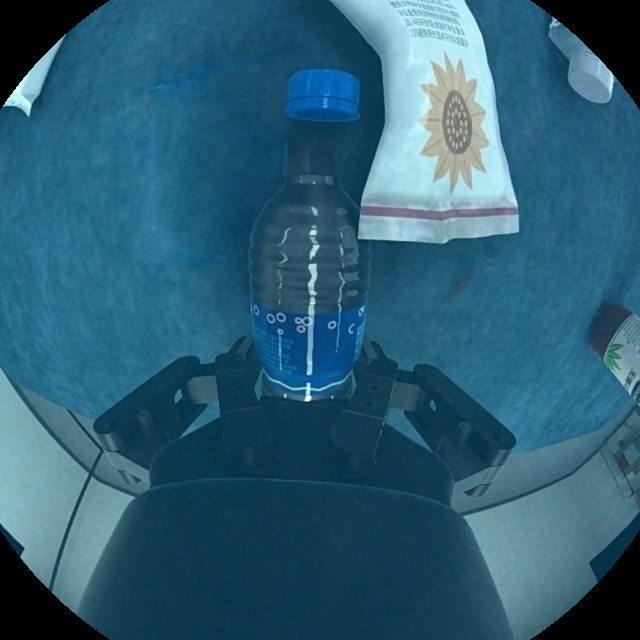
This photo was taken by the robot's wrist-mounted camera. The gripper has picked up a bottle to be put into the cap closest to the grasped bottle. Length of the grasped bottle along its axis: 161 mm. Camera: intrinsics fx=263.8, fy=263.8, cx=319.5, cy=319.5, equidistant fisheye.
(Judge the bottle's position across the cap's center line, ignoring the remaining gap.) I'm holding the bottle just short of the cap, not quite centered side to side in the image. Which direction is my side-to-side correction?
Rightward.
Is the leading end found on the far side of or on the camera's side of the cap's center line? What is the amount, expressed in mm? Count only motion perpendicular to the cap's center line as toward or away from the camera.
Can't tell exactly from this view: somewhere between 12.0 mm to the camera's side and 2.0 mm to the camera's side. I'd look again from closer, or from another side.
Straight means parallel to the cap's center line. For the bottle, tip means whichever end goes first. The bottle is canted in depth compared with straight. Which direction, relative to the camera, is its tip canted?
Away from the camera
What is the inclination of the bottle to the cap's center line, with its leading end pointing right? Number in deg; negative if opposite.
-1
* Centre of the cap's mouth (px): (322, 115)
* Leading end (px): (314, 145)
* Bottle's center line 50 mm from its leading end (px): (310, 255)
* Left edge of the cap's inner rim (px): (293, 114)
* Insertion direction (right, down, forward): [0.05, -0.84, -0.54]
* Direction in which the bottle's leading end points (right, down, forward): [0.04, -0.90, -0.44]
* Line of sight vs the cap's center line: 78°
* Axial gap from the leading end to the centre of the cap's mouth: 15.0 mm
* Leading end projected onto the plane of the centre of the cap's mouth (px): (316, 113)
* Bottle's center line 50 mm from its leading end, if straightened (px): (309, 252)
